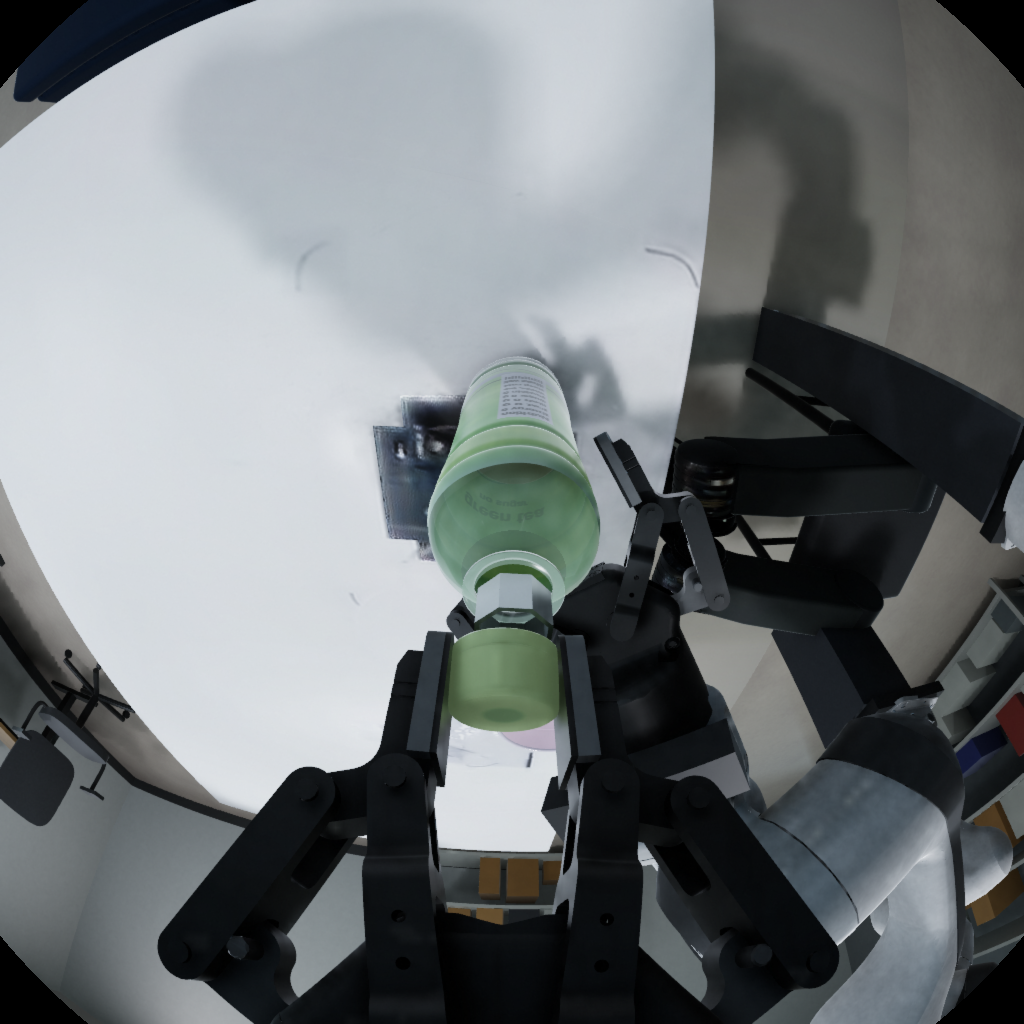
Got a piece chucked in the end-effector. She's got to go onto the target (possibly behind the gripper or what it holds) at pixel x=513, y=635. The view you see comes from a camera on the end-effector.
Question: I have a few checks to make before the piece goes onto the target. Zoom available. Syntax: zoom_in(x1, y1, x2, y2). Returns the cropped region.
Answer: zoom_in(410, 560, 580, 730)
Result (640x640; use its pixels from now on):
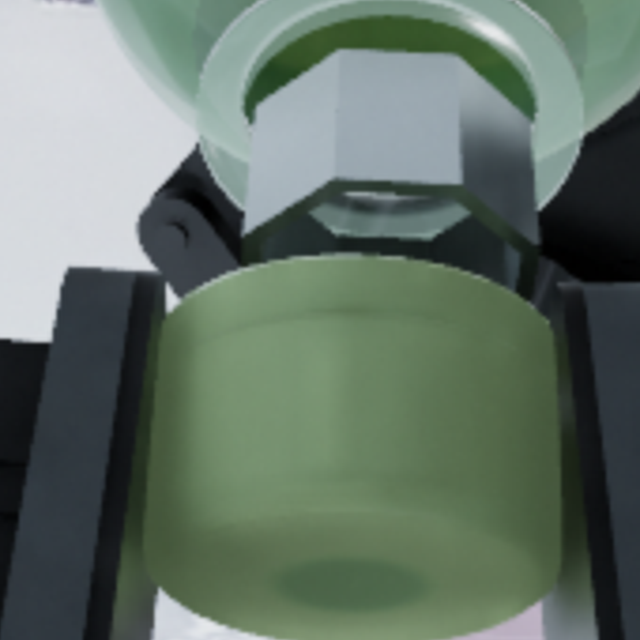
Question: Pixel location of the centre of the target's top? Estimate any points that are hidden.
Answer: (388, 285)
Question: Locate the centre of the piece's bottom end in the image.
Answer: (357, 358)
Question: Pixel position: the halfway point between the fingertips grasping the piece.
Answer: (355, 423)
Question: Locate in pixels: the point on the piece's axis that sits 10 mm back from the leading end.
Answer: (354, 481)
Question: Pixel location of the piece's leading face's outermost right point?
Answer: (556, 360)
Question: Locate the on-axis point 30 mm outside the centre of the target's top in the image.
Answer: (383, 620)
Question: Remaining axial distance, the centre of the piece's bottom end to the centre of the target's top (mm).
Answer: 7 mm
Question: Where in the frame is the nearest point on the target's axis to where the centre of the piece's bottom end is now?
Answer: (387, 359)
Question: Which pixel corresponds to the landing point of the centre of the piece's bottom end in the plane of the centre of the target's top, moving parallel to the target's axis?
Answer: (359, 285)
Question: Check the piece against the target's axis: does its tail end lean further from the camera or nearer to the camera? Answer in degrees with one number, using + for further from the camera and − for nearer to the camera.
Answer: 12
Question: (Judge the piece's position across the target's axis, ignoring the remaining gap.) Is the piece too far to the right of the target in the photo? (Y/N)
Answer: N
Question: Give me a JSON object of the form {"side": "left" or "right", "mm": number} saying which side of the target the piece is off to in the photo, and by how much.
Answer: {"side": "left", "mm": 2}
